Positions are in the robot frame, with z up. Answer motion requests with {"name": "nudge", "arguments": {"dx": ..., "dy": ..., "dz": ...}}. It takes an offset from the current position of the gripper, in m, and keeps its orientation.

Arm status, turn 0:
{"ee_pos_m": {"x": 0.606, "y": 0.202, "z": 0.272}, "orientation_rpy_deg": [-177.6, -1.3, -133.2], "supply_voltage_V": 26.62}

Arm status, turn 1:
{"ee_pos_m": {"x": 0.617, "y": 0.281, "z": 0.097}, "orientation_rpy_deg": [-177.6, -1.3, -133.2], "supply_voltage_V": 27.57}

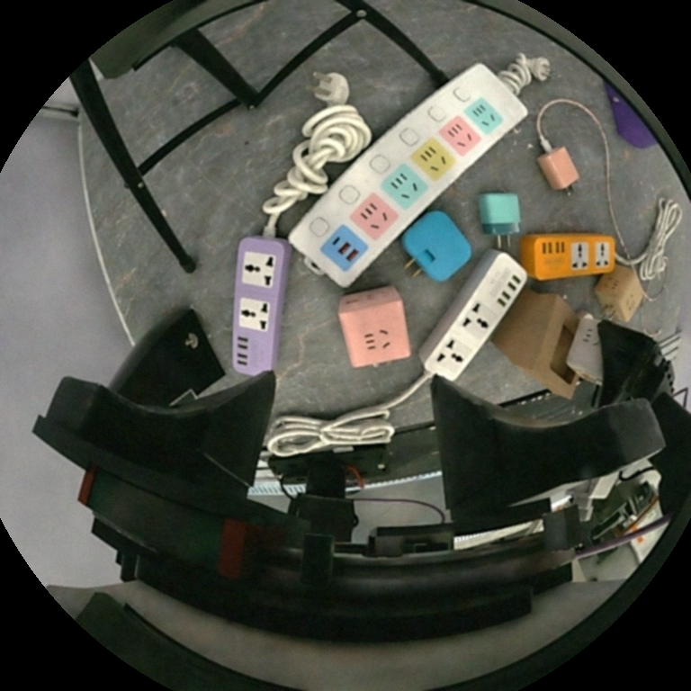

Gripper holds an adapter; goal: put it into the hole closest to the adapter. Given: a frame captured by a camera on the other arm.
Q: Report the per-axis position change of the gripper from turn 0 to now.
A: {"x": 0.011, "y": 0.079, "z": -0.175}

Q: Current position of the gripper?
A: {"x": 0.617, "y": 0.281, "z": 0.097}
